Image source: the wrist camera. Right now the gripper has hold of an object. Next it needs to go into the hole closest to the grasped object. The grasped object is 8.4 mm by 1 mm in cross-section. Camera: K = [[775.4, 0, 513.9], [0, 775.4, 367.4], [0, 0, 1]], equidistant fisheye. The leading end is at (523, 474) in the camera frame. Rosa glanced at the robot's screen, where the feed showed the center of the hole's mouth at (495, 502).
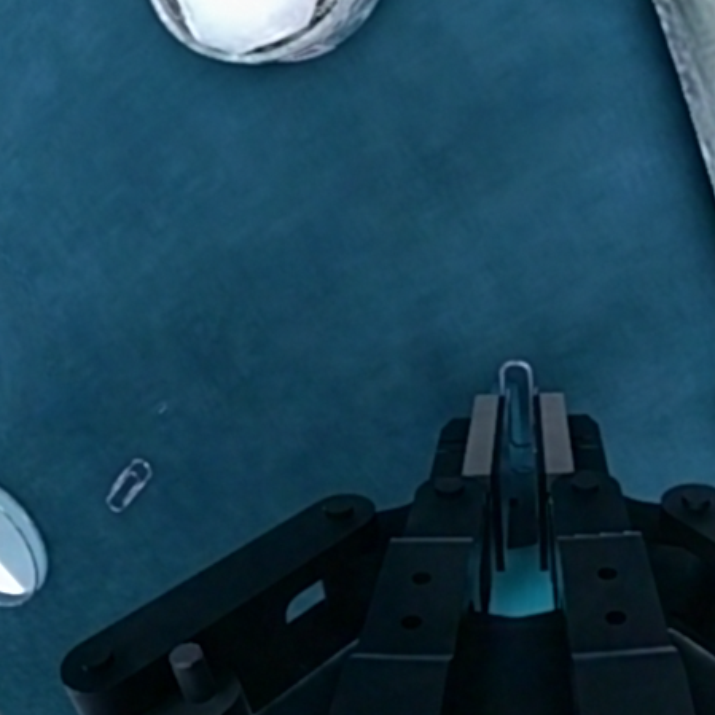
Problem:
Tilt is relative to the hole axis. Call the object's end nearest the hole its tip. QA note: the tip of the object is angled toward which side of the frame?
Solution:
Right
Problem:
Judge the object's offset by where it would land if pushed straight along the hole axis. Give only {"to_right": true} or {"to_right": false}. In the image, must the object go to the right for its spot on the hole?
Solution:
{"to_right": false}
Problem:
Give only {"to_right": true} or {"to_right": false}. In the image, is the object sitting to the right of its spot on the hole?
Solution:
{"to_right": true}
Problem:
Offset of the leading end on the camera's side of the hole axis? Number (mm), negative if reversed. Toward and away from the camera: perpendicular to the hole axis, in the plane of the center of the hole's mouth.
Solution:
-7.8
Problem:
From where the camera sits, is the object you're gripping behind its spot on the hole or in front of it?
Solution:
Behind
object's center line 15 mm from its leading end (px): (520, 416)
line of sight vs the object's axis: 60 degrees
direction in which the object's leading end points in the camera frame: [0.05, 0.93, 0.37]
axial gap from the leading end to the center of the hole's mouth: 2.9 mm
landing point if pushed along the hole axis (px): (522, 485)
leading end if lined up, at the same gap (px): (495, 491)
